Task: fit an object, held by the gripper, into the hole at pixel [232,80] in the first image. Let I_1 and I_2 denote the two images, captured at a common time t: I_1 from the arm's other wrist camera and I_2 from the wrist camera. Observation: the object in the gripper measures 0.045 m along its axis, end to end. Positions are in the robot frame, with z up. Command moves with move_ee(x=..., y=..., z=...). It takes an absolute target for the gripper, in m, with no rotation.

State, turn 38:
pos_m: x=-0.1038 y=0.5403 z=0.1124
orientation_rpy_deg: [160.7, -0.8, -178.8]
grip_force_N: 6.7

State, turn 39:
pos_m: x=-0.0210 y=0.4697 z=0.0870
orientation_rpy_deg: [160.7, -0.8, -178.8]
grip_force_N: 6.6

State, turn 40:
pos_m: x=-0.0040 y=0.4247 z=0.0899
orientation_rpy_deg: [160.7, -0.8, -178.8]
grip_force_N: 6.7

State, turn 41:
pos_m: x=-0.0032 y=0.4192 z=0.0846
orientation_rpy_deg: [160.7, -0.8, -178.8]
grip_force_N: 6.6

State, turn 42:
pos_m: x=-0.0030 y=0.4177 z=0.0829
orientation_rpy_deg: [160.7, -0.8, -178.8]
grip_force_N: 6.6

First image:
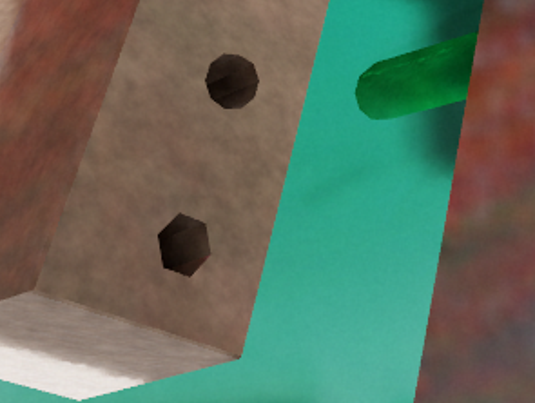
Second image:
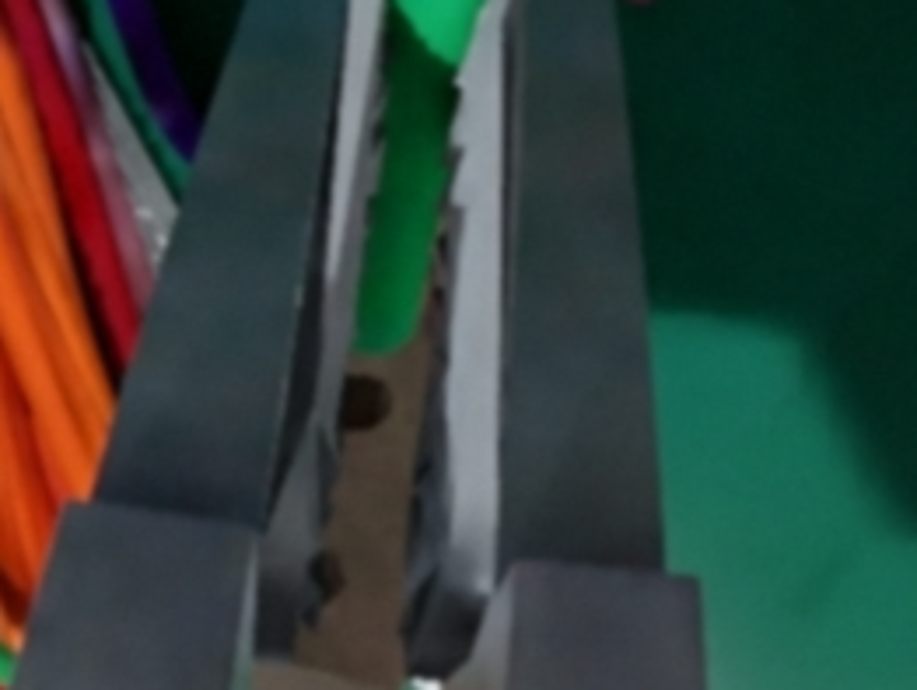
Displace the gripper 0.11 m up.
move_ee(x=-0.0030, y=0.4177, z=0.1929)

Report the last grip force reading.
6.6 N

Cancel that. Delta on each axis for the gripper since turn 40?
x=0.0010 y=-0.0070 z=-0.0070
